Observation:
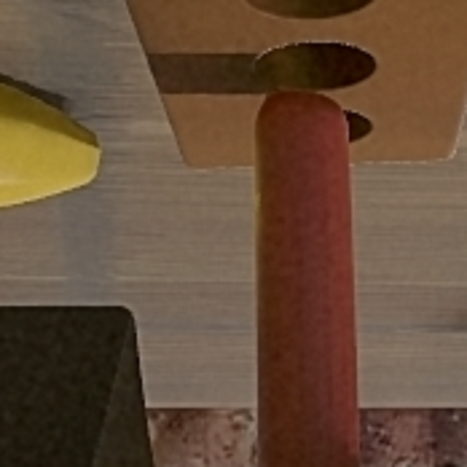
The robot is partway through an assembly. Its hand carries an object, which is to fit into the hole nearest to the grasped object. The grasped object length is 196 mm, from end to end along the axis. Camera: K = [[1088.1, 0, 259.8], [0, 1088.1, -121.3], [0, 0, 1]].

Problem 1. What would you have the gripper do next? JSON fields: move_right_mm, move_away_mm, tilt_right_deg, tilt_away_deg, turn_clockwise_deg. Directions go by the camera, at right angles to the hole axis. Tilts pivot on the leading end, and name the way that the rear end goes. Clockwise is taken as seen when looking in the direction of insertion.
{"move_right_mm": 2.5, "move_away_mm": -1.8, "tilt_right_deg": 5, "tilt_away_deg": 4, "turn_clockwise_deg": 0}
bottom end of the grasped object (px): (300, 97)
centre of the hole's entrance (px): (314, 67)
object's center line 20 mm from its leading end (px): (292, 218)
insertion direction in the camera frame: [-0.02, -0.83, 0.56]
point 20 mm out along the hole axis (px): (319, 189)
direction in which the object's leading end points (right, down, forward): [0.08, -0.79, 0.61]
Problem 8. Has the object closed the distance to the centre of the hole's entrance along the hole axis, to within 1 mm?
no
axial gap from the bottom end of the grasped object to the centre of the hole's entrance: 4.3 mm
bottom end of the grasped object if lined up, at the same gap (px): (315, 92)
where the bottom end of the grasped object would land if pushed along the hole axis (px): (299, 73)
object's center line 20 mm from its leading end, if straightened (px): (304, 221)
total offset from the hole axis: 3.1 mm
